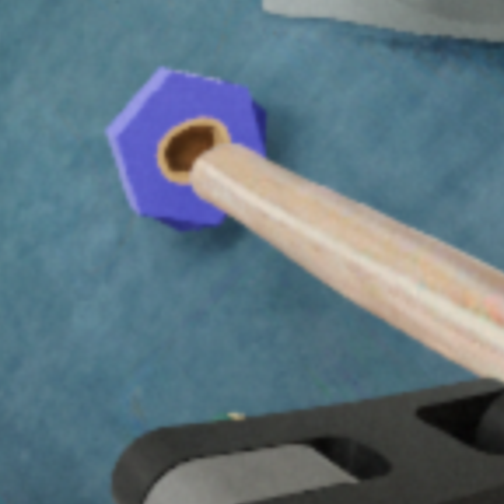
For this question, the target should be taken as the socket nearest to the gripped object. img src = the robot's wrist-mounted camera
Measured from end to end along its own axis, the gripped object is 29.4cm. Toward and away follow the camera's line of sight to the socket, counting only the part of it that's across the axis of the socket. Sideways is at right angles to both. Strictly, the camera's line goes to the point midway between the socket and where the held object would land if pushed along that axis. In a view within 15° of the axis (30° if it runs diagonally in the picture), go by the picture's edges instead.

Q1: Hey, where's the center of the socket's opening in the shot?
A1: [194, 150]
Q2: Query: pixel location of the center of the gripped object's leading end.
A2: [220, 171]
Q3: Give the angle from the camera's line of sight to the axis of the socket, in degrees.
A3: 23
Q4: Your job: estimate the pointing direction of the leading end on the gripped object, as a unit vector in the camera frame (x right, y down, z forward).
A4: [-0.47, -0.14, 0.87]
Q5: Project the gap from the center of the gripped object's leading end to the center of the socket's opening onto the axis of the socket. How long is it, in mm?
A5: Can't tell exactly at this size: about 33 to 72 mm. A closer look would settle it.
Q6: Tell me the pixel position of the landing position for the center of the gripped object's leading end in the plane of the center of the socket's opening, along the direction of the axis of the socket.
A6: [181, 148]
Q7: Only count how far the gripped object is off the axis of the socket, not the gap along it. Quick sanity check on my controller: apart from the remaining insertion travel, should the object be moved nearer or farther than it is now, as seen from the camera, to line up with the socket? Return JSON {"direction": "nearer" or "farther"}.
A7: {"direction": "farther"}
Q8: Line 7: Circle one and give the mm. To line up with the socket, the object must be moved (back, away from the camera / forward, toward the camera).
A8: Back, away from the camera, 6 mm
